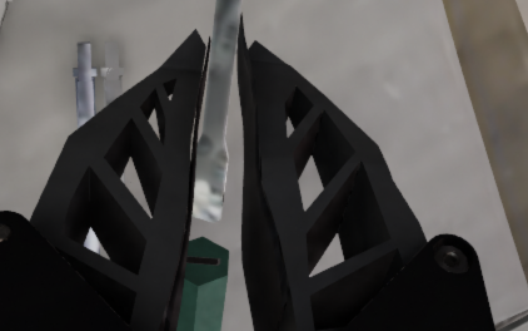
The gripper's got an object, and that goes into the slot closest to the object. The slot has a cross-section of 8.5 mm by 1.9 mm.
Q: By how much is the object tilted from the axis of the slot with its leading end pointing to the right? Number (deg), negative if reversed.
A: -0.7
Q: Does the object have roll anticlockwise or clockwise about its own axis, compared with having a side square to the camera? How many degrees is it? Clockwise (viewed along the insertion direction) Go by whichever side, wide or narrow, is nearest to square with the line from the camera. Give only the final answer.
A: clockwise, 15.8°
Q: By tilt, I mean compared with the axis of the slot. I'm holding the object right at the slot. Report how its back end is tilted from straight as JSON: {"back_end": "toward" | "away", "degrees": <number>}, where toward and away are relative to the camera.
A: {"back_end": "away", "degrees": 4.2}
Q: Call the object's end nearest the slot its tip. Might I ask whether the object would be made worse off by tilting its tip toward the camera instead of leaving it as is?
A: Yes
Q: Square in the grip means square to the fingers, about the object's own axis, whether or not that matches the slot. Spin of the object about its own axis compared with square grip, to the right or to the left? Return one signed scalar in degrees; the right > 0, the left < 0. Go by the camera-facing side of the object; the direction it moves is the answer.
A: -20.3
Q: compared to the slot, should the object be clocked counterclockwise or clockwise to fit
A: counterclockwise
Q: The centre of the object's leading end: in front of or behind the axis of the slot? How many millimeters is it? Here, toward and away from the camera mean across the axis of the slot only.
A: in front, 4.0 mm
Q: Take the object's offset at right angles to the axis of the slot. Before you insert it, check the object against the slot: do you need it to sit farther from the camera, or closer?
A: Farther
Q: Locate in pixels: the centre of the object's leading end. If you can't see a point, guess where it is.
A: [203, 219]
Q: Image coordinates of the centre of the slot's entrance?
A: [200, 260]
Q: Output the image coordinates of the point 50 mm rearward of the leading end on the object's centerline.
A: [225, 30]
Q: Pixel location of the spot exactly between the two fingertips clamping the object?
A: [224, 33]
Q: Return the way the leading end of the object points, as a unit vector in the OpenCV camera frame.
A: [-0.14, 0.82, 0.56]
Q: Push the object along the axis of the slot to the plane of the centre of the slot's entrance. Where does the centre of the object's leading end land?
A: [198, 273]
